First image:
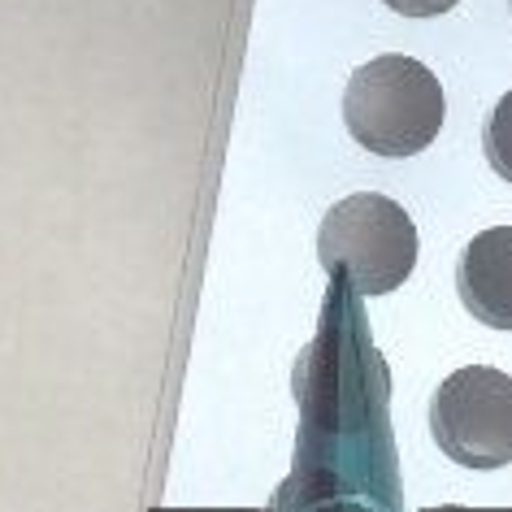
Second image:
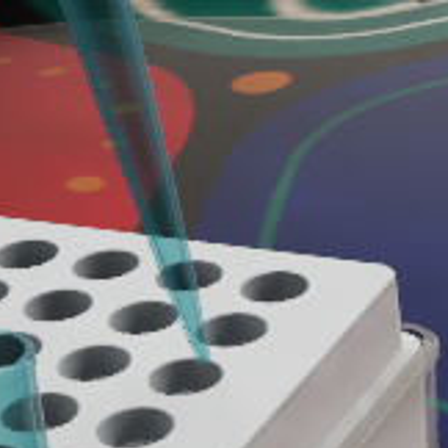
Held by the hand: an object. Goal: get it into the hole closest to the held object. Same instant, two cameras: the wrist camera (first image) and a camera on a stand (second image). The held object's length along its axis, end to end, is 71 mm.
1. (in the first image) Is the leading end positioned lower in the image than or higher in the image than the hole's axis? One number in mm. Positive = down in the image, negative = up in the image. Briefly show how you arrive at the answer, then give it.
Leading end at x=342, y=268, hole at x=367, y=243
Gap along the axis ≈ 0.9 mm
Pushed straight in, it lands at x=345, y=265
Its miss has a component of 23.3 px down in the image
Scale that way ≈ 13.49 px/mm
Offset = 23.3 / 13.49 = 1.7 mm
Answer: 1.7

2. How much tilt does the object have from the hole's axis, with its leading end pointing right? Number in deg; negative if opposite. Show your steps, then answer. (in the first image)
Leading end at x=342, y=268
30 mm back along its center line: x=344, y=418
If it were straight, that would be at x=242, y=348
The difference has a component of 98.9 px right
At about 15.38 px/mm, that's 98.9 / 15.38 = 6.4 mm
Its back end leans asin(6.4 / 30) = 12° that way, so its leading end points left
Answer: -12

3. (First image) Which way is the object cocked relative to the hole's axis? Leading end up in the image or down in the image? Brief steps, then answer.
Leading end at x=342, y=268
30 mm back along its center line: x=344, y=418
If it were straight, that would be at x=242, y=348
The difference has a component of 68.0 px down in the image
At about 15.69 px/mm, that's 68.0 / 15.69 = 4.3 mm
Its back end leans asin(4.3 / 30) = 8° that way, so its leading end points up in the image
Answer: Up

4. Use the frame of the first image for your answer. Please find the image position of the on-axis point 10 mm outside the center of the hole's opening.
x=338, y=266

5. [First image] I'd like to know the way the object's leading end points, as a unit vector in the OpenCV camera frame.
[0.06, -0.16, 0.99]

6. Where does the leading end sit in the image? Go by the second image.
x=204, y=360

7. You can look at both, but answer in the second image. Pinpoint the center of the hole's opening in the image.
x=184, y=376

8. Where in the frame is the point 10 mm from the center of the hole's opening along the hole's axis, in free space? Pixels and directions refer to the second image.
x=172, y=287

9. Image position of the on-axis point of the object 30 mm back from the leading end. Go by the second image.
x=115, y=69

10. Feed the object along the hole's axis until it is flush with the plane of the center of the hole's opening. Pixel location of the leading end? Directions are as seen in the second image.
x=205, y=368

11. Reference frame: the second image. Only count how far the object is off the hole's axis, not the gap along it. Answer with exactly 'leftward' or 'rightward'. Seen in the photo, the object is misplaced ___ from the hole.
rightward

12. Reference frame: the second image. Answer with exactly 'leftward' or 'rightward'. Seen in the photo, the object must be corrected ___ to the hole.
leftward
